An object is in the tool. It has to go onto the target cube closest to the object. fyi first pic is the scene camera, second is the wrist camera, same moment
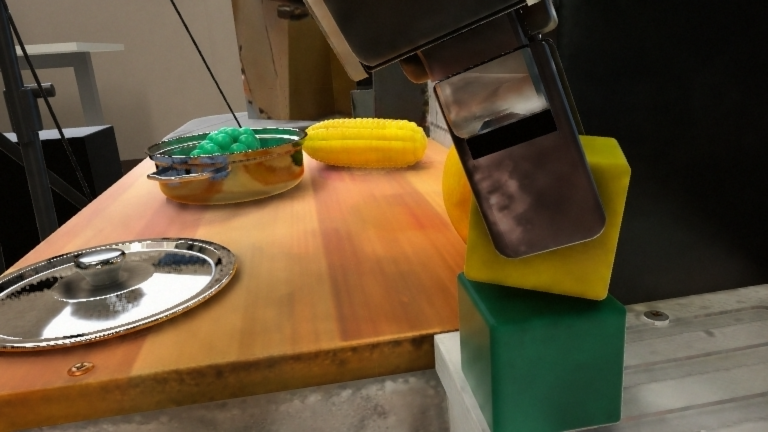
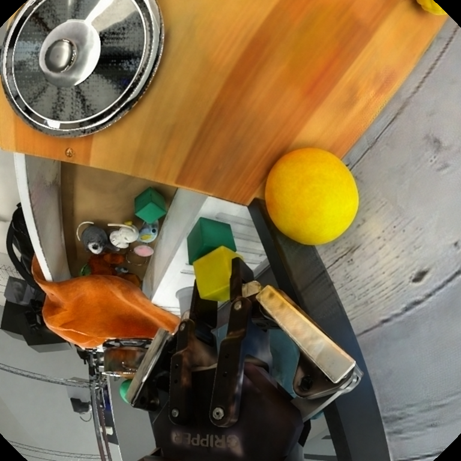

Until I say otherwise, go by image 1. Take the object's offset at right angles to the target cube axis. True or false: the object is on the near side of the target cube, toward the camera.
False
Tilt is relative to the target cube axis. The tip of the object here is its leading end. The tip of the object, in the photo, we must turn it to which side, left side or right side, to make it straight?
right
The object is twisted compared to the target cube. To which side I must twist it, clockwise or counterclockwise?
Counterclockwise
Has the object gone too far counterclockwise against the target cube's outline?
No
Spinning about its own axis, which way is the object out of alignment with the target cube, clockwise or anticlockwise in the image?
It's out clockwise.
